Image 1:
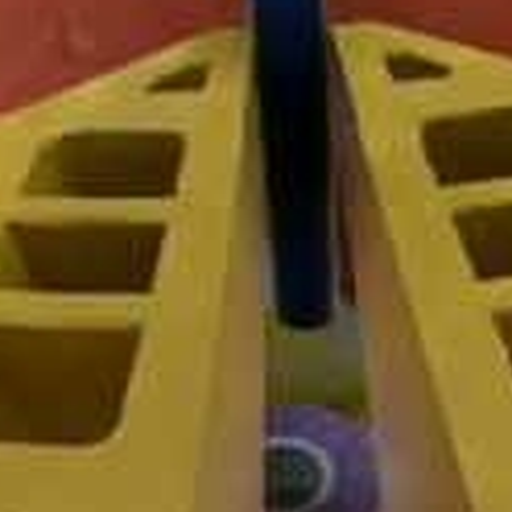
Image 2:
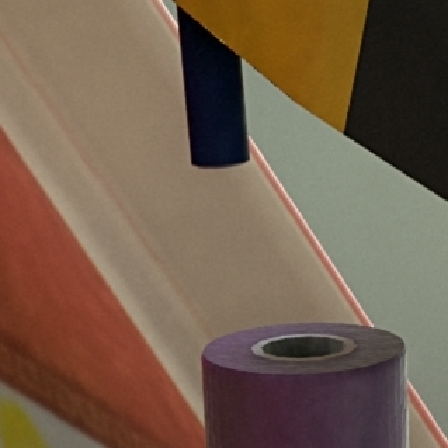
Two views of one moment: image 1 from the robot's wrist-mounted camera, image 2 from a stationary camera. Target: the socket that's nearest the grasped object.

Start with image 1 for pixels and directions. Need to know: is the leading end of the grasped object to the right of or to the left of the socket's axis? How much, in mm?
5.2 mm right

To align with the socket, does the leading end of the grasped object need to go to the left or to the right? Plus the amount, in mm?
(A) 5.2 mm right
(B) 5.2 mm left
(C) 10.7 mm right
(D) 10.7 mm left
B

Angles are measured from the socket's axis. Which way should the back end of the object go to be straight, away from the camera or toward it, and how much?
Toward the camera, 3 degrees.

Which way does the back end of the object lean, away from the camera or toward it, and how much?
Away from the camera, 3 degrees.

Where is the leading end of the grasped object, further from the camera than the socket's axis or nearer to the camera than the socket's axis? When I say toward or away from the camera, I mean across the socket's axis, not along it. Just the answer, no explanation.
Further

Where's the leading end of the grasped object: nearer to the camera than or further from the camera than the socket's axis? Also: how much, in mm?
9.2 mm further

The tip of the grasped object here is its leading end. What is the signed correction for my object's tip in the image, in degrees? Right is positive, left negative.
2°

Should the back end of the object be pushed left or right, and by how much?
Left, 2°
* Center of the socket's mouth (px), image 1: (281, 477)
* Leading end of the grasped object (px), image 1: (306, 312)
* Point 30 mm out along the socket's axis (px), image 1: (257, 327)
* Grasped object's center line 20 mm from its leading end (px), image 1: (297, 178)
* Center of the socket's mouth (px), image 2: (304, 346)
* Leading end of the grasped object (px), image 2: (220, 165)
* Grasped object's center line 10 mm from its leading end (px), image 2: (213, 80)
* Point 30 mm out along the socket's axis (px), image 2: (294, 90)
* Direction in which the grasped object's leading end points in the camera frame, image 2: [0.07, 0.98, 0.20]
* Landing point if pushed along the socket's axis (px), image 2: (228, 337)
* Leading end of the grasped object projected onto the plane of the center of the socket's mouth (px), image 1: (316, 413)

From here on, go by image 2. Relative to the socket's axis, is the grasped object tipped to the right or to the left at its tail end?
Left

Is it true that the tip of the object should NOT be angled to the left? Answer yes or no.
no
